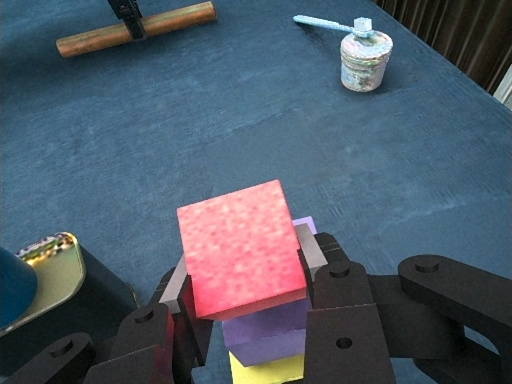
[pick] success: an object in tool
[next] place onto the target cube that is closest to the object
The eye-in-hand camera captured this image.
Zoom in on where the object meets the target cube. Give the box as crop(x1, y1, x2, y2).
crop(160, 74, 470, 384)
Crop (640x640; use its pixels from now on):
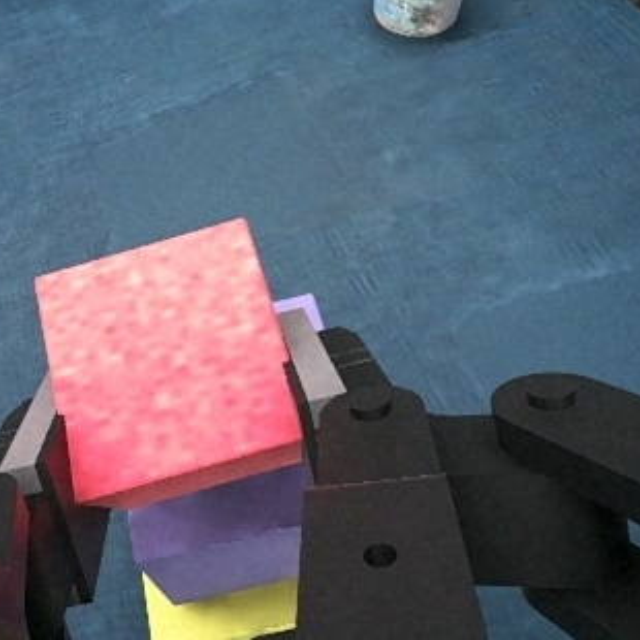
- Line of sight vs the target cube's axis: 22.5°
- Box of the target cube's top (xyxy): [104, 291, 387, 565]
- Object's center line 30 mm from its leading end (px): [169, 359]
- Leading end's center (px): [195, 392]

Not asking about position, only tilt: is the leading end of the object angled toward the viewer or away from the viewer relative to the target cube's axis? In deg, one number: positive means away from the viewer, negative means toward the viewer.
13.3

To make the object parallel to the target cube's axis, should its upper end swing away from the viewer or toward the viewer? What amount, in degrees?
Away, 13.3°

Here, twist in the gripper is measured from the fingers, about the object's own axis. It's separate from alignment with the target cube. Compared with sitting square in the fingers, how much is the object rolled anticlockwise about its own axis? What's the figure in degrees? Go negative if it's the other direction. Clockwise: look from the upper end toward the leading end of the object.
2.9

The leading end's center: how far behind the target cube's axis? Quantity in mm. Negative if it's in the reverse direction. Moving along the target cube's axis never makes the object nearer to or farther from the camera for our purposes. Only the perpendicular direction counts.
-0.5
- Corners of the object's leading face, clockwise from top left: [91, 333], [256, 285], [310, 459], [127, 510]

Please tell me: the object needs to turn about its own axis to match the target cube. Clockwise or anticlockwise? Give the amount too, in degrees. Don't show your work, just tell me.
Clockwise, 1.9°

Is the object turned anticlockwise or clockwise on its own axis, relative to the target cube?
Anticlockwise
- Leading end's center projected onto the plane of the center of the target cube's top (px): [205, 424]
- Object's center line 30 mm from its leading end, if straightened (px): [171, 316]
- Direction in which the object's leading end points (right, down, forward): [0.13, 0.37, 0.92]
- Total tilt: 13.8°
